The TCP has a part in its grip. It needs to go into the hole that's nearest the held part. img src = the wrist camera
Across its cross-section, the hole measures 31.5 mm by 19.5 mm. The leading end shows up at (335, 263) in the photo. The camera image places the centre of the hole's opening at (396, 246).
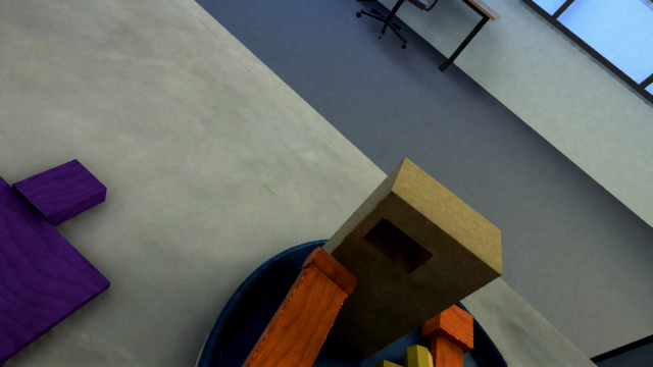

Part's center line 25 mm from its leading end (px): (314, 300)
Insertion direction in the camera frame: [0.35, -0.48, 0.81]
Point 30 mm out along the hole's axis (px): (383, 288)
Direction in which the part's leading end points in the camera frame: [0.42, -0.56, 0.72]
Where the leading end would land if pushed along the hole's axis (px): (342, 249)
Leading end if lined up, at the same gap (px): (392, 261)
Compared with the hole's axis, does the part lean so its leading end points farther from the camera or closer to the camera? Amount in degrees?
7° closer
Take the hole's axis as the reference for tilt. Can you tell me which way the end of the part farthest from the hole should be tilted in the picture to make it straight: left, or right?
Right
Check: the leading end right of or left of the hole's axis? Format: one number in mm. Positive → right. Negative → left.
-26
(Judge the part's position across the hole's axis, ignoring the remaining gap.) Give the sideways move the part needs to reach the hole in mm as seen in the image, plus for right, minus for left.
+26 mm
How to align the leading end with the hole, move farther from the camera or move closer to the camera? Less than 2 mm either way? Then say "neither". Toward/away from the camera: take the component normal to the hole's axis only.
Closer
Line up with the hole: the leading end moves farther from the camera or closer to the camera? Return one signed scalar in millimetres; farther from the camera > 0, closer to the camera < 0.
-17
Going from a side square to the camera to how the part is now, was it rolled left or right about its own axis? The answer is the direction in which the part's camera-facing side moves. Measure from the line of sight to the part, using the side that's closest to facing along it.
Right
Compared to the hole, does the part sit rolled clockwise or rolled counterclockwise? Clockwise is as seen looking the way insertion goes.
Clockwise
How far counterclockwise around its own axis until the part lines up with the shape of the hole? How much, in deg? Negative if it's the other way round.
6
